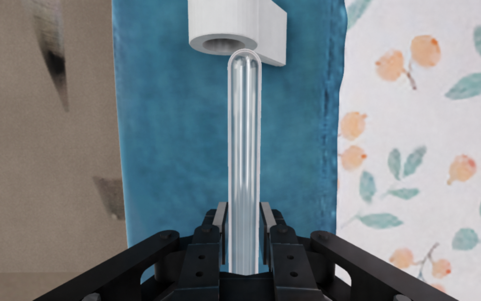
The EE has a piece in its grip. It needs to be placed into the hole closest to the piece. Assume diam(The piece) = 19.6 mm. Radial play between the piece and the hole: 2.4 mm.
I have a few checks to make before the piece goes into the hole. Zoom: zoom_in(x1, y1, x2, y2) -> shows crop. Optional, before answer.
zoom_in(170, 0, 350, 180)
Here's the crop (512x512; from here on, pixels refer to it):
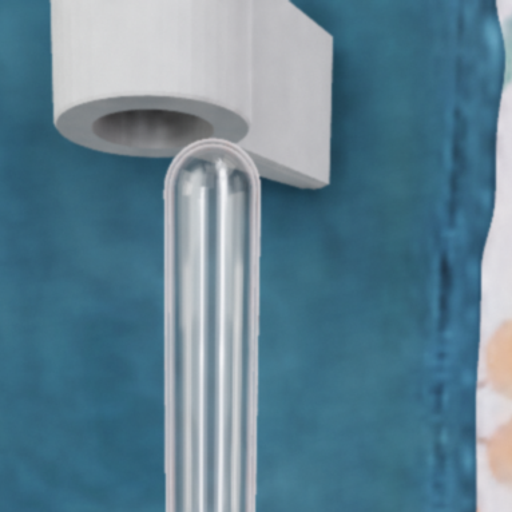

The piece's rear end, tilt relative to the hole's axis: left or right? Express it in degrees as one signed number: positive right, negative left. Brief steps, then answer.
Leading end at (212, 140)
50 mm back along its center line: (211, 387)
If it were straight, that would be at (211, 388)
The difference has a component of 0.5 px left
At about 4.71 px/mm, that's 0.5 / 4.71 = 0.1 mm
Its rear end leans asin(0.1 / 50) = 0° that way
So: 0

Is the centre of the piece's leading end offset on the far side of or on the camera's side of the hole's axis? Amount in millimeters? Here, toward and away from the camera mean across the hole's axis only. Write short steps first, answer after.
Leading end at (212, 140), hole at (153, 130)
Gap along the axis ≈ 1.4 mm
Pushed straight in, it lands at (212, 133)
Its miss has a component of 1.8 px away from the camera
Scale that way ≈ 1.58 px/mm
Offset = 1.8 / 1.58 = 1.1 mm
So: 1.1 mm to the far side

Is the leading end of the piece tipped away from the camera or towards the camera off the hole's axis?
towards
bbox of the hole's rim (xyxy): [91, 109, 214, 148]
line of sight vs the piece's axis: 75°
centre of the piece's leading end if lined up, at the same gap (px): (153, 138)
